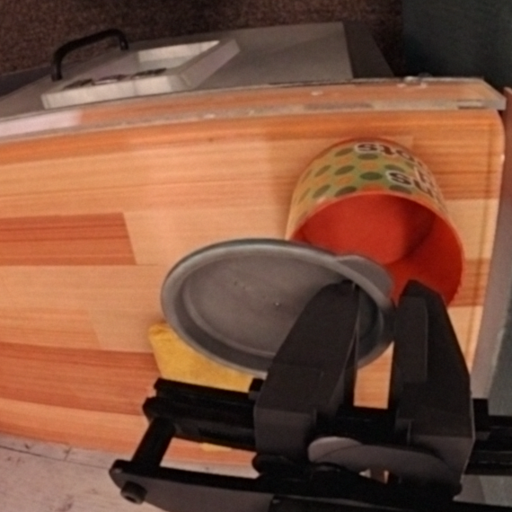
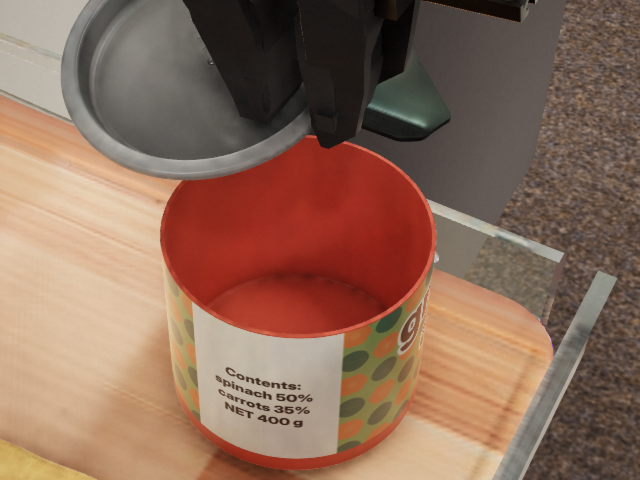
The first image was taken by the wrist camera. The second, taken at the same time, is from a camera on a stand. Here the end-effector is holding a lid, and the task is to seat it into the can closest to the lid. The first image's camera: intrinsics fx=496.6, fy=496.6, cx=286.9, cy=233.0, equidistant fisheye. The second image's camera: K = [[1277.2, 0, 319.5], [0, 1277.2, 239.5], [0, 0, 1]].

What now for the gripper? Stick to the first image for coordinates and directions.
Tilt the lid's rear end 16° toward the viewer, pivoting on its leading end. Shift the lid 29 mm to the right and 9 mm away from the viewer. Then guide it straight in.
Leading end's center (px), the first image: (279, 306)
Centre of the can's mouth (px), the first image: (373, 276)
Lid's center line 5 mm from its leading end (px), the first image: (277, 320)
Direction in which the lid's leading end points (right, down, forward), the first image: [0.11, -0.71, 0.69]
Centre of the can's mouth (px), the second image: (298, 228)
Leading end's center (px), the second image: (211, 66)
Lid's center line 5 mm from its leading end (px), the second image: (206, 52)
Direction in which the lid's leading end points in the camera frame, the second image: [0.15, 0.49, 0.86]
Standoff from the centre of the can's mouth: 29 mm
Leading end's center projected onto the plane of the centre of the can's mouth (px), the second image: (216, 159)
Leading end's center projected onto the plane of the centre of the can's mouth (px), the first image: (288, 252)
